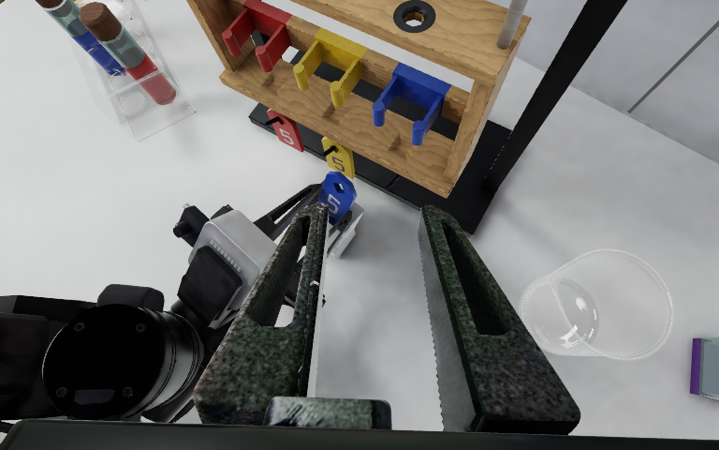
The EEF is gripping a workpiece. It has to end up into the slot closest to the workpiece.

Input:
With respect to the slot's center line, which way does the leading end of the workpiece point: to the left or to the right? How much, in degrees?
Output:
1° right
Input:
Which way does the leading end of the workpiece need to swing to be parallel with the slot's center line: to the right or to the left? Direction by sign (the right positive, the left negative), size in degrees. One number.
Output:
-1
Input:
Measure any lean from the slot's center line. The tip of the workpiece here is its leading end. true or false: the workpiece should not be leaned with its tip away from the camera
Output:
true
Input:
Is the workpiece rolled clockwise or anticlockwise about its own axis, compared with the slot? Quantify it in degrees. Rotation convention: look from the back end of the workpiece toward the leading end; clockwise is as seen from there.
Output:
5° clockwise
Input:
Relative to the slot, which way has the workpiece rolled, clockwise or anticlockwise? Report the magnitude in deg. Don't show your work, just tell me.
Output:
5° clockwise
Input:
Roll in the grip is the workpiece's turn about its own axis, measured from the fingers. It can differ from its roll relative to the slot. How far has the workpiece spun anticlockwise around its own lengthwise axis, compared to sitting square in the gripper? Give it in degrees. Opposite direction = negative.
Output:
-1
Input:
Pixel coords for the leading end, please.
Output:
[330, 212]
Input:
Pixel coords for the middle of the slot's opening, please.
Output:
[329, 212]
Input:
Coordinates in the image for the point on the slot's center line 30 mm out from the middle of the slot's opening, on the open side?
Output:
[337, 194]
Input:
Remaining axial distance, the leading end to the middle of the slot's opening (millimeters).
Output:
0.8 mm
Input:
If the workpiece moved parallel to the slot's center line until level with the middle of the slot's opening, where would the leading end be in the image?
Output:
[330, 212]
